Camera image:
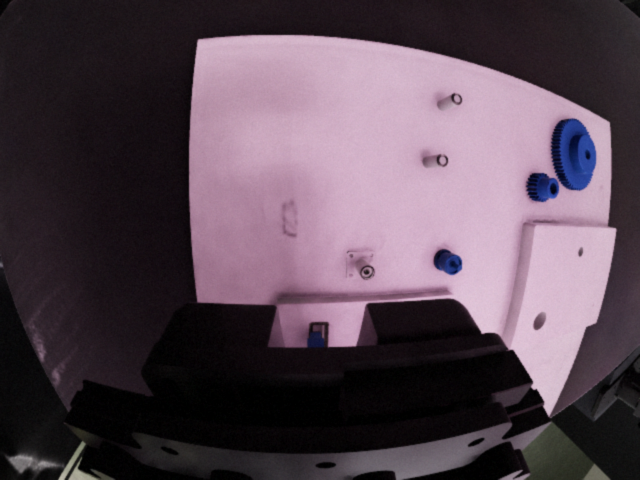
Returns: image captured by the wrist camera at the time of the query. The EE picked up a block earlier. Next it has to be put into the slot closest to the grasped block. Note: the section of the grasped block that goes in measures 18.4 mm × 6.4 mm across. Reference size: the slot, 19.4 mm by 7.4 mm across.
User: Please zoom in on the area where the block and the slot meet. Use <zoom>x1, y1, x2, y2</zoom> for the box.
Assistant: <zoom>290, 290, 390, 390</zoom>
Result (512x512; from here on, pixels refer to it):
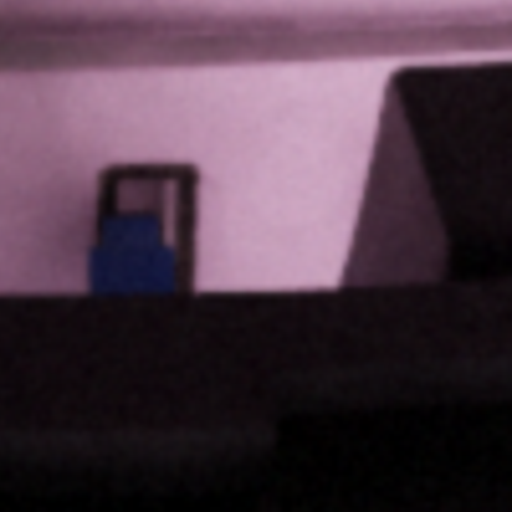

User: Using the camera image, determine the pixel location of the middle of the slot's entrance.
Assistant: (146, 249)

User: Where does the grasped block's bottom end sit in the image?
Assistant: (132, 278)

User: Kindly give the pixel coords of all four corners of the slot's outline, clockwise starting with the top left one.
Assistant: (115, 180), (178, 178), (174, 314), (115, 317)

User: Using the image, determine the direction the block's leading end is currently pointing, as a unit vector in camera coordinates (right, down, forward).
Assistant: [-0.03, -0.19, 0.98]

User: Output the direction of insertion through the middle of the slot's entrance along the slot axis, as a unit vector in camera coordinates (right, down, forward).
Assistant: [-0.11, -0.19, 0.98]

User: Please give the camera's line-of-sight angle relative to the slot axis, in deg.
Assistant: 31

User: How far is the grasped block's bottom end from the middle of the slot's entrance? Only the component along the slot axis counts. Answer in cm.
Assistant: 0.2 cm

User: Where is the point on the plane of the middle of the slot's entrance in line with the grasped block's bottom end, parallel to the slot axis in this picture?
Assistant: (130, 267)

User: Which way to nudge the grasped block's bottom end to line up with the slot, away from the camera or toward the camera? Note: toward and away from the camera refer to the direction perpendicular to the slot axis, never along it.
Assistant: Toward

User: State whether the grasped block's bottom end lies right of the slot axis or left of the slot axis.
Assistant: Left

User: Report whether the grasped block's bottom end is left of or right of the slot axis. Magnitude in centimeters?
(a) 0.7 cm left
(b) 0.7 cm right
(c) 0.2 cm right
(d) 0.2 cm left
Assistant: d

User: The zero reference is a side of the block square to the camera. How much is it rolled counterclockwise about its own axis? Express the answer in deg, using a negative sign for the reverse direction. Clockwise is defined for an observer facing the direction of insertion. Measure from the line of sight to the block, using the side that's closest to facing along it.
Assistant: +1
